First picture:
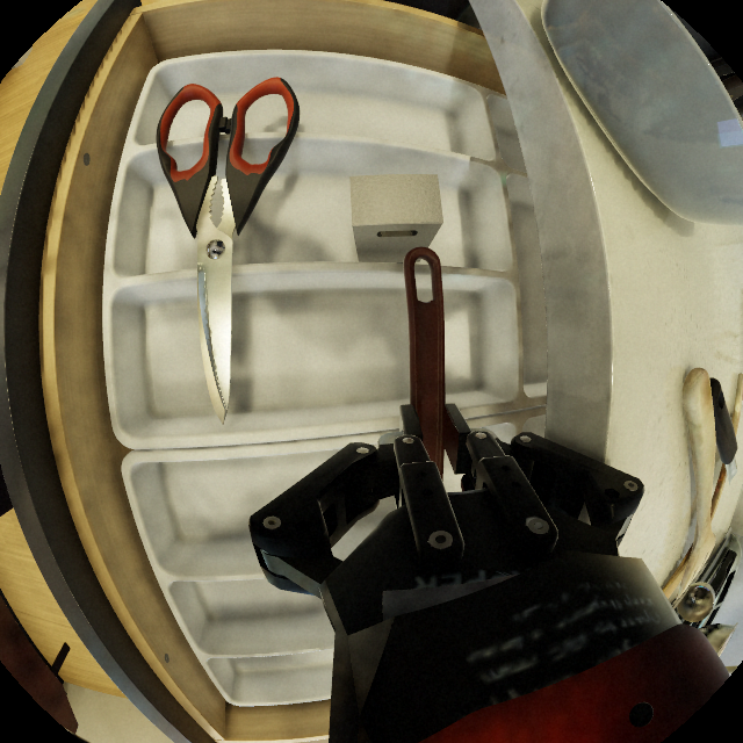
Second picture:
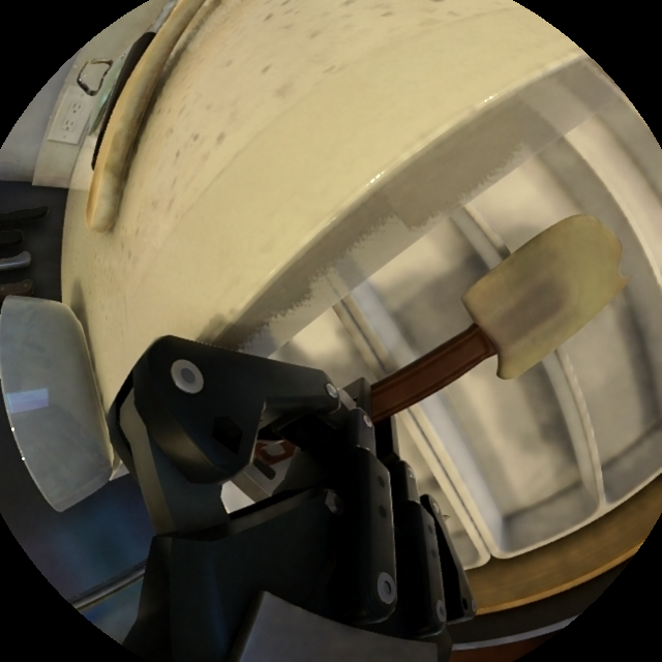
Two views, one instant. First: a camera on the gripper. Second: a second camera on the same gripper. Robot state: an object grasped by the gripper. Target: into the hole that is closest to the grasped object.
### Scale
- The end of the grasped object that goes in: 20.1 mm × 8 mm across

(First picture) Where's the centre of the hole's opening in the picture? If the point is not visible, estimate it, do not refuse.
(397,233)

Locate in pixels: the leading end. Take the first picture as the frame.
(420,247)

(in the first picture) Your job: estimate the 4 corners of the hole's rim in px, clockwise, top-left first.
(376,231), (418,230), (416,236), (376,237)

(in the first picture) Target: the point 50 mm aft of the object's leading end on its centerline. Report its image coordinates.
(426,341)

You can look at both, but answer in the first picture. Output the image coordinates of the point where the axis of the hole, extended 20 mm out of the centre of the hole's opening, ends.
(399,269)

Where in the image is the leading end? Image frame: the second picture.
(259,455)

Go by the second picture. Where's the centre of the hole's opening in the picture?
(264,468)

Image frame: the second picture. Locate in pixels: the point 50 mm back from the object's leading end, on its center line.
(305,436)

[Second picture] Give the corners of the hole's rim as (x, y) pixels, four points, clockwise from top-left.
(257,454), (277,473), (271,481), (251,462)

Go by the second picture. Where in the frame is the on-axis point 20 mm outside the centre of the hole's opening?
(280,463)

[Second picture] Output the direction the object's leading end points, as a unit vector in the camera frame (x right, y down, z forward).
[-0.72, 0.54, 0.43]

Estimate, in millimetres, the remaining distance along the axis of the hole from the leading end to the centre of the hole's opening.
8 mm

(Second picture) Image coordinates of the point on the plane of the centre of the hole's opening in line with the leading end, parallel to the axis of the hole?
(253,457)

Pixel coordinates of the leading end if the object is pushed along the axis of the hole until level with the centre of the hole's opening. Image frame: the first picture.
(419,233)

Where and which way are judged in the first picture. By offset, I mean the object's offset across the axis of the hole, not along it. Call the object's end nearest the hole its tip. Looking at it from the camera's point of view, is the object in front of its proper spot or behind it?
behind

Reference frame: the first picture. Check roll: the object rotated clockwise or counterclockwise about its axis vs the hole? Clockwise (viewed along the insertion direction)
Clockwise

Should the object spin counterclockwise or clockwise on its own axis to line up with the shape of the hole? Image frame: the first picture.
Counterclockwise

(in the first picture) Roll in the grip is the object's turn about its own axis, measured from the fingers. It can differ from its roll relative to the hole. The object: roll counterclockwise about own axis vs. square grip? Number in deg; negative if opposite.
-8

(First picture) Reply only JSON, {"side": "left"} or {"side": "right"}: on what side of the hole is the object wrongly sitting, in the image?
{"side": "right"}

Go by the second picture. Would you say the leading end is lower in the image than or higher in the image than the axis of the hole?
Higher

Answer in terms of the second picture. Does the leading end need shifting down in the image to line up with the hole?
Yes
